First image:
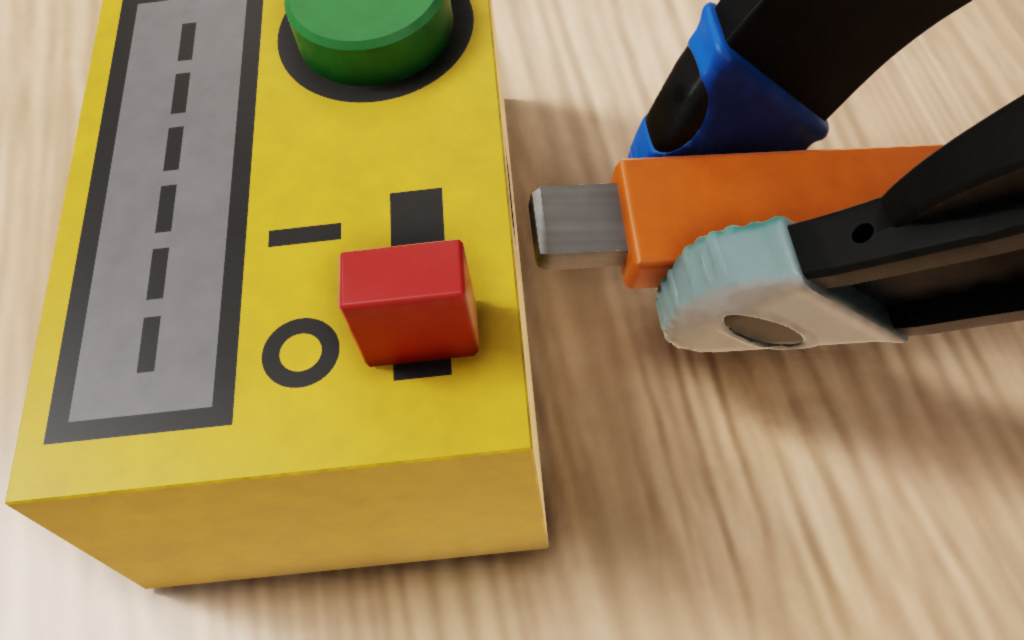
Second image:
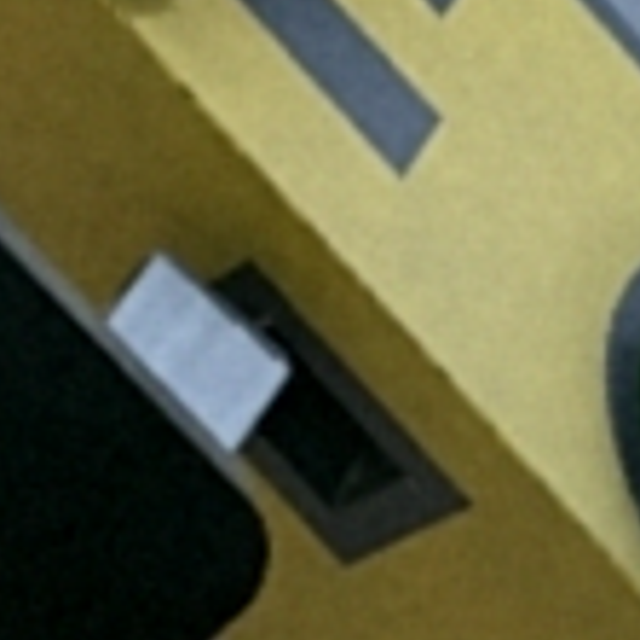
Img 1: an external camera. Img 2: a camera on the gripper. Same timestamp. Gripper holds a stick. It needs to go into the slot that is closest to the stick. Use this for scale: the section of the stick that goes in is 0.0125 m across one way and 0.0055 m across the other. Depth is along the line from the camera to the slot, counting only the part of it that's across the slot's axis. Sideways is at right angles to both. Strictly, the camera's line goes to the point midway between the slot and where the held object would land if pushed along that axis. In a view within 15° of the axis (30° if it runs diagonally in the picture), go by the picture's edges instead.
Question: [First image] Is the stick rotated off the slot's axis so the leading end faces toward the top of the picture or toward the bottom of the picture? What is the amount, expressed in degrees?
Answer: Up, 3°
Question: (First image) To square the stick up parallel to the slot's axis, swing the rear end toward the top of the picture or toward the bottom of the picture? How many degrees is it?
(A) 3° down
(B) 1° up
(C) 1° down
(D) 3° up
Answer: D
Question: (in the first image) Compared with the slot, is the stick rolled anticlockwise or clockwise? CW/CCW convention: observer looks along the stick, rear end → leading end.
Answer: Anticlockwise
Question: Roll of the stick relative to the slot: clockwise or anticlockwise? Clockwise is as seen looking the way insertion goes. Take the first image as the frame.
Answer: Anticlockwise
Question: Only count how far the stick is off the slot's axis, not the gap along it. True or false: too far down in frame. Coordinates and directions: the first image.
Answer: True
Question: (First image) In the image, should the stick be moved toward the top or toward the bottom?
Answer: Top
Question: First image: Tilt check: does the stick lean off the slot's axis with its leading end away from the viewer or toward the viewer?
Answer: Toward
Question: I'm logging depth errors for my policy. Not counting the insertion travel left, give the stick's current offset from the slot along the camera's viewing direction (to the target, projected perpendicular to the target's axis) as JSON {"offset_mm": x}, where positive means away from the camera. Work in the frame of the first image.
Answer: {"offset_mm": -10}
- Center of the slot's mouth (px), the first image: [510, 194]
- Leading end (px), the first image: [533, 228]
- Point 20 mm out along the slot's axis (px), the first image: [628, 180]
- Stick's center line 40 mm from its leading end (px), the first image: [773, 215]
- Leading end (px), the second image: [216, 311]
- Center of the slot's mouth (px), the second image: [298, 416]
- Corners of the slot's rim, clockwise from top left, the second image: [199, 361], [263, 323], [399, 473], [333, 507]
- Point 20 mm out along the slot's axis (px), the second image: [173, 609]
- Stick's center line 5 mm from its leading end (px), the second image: [179, 361]
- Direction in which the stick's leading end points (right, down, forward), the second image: [0.52, -0.56, 0.65]
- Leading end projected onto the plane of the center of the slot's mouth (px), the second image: [235, 284]
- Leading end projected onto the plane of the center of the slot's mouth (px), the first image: [513, 231]
